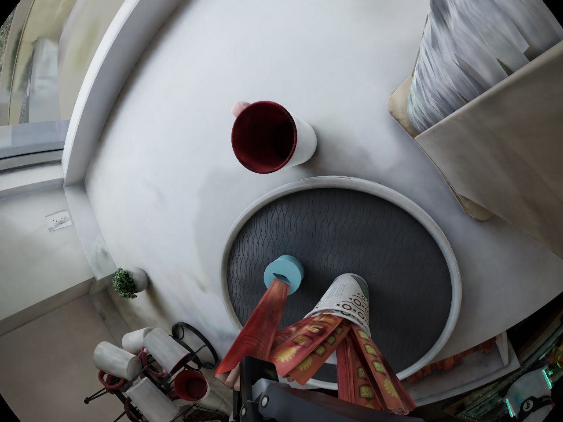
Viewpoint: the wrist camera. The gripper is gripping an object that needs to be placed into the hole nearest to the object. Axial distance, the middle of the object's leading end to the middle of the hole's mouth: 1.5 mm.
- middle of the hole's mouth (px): (282, 278)
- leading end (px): (282, 281)
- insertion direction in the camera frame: [0.15, 0.11, 0.98]
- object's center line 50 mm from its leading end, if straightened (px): (276, 289)
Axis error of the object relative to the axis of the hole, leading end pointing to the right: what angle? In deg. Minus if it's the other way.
-1
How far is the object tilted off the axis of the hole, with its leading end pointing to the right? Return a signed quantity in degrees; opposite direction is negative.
-1
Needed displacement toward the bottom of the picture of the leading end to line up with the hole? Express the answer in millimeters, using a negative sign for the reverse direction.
-4.6
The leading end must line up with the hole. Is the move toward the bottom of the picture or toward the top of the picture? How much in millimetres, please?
up, 4.6 mm
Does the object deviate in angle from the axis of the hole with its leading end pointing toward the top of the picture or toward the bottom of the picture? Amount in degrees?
up, 5°
